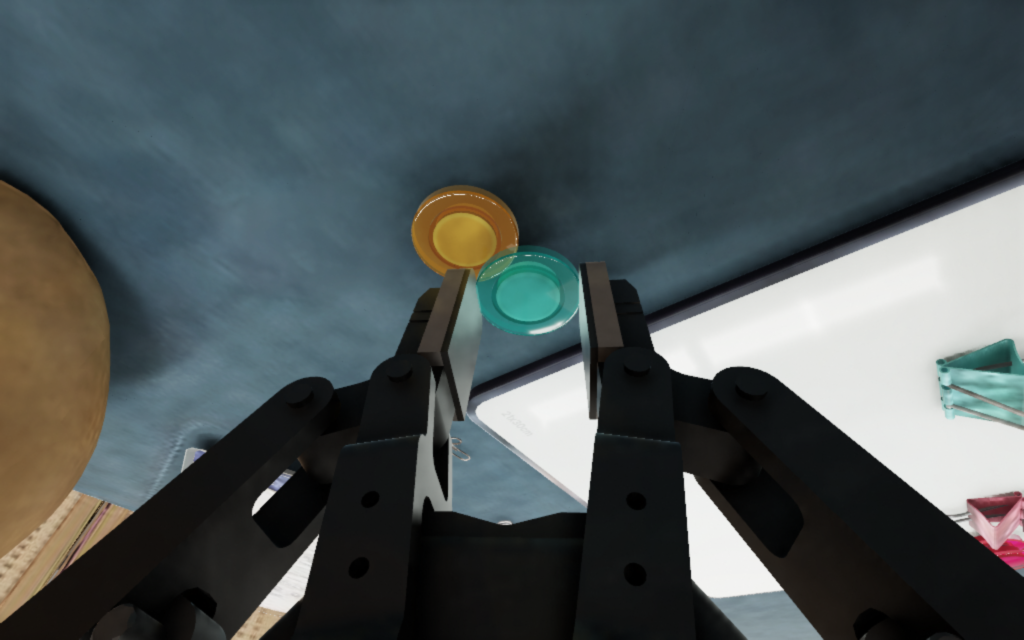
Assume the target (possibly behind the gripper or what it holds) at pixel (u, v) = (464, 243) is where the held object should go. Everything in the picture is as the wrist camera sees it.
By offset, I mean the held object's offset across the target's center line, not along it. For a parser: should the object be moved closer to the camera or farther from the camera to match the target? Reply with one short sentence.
It should be moved closer to the camera.
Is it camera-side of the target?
No.
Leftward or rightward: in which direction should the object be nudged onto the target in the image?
Leftward
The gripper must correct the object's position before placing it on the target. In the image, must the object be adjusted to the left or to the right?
To the left
